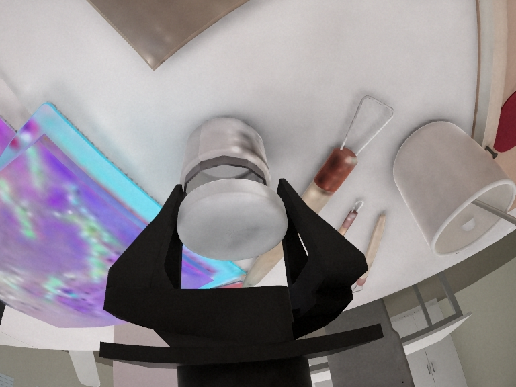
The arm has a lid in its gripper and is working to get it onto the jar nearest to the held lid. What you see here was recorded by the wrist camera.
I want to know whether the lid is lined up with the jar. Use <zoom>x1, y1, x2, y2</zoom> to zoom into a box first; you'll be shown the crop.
<zoom>140, 130, 300, 290</zoom>
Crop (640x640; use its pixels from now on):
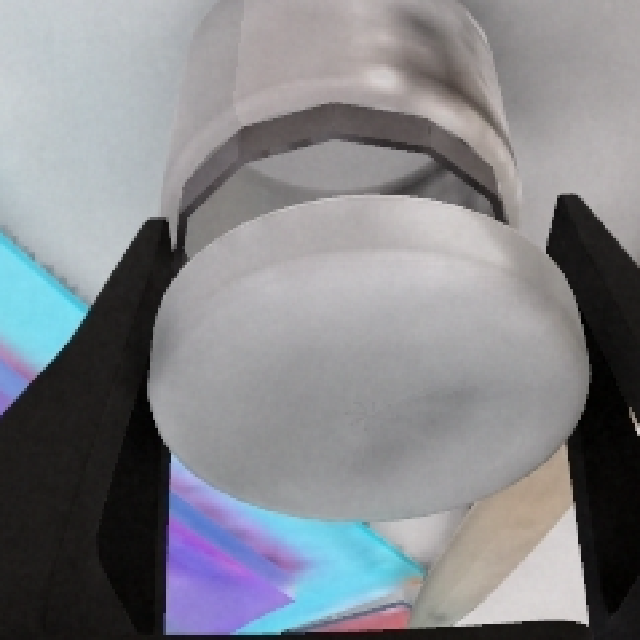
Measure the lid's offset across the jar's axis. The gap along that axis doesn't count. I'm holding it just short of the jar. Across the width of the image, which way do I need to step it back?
To the left.
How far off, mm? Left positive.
-3 mm
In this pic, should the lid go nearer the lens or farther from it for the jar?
Farther
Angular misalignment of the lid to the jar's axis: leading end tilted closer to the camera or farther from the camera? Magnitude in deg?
1° closer
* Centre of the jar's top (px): (343, 271)
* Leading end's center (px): (367, 353)
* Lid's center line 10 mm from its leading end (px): (371, 410)
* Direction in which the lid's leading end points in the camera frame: [-0.11, -0.71, 0.69]
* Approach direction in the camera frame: [-0.11, -0.70, 0.71]
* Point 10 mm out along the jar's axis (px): (345, 318)
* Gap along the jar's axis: 19 mm
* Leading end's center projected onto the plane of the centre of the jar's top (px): (362, 259)
